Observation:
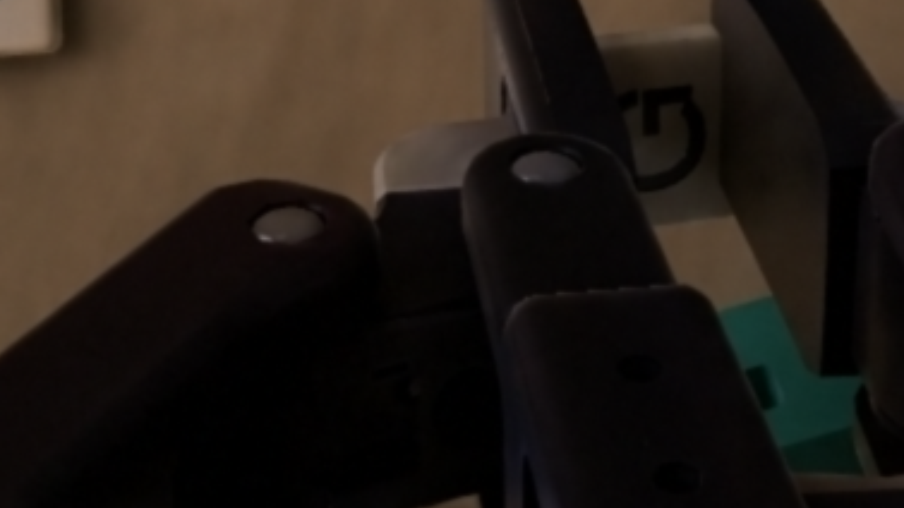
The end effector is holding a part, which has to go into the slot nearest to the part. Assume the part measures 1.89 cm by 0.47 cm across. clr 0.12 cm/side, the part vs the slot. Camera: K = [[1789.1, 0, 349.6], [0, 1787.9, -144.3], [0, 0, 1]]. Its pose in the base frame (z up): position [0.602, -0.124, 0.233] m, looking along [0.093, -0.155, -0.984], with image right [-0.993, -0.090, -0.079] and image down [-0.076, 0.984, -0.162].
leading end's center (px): (642, 221)
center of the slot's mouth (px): (676, 413)
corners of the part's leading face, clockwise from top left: (541, 222), (726, 199), (744, 220), (553, 243)
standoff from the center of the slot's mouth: 22.3 mm
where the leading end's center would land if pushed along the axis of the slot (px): (696, 410)
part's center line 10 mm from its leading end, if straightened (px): (616, 131)
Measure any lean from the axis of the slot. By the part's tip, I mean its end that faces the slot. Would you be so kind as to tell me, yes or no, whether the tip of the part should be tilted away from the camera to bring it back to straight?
Yes
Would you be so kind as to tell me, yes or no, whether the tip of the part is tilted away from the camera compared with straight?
No
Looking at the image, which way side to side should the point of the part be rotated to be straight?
Right
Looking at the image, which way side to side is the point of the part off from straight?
Left
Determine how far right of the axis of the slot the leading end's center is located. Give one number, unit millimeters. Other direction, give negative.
2.0
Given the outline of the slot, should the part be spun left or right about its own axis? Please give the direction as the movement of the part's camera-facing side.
left
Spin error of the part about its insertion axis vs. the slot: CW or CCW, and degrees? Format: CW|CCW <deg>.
CCW 5
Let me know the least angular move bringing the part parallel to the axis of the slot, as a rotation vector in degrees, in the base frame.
[-5, 5, 12]
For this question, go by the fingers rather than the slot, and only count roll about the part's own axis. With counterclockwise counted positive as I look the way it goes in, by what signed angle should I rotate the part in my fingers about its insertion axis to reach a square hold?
-7°
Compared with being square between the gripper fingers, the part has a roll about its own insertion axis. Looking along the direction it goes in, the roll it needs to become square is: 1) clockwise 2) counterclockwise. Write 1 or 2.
1
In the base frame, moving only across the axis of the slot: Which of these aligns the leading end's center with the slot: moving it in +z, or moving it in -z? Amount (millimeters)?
0.5 mm -z
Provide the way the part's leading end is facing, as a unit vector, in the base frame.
[-0.11, 0.91, -0.40]
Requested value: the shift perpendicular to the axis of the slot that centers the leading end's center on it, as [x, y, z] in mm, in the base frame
[1.9, 0.5, -0.5]
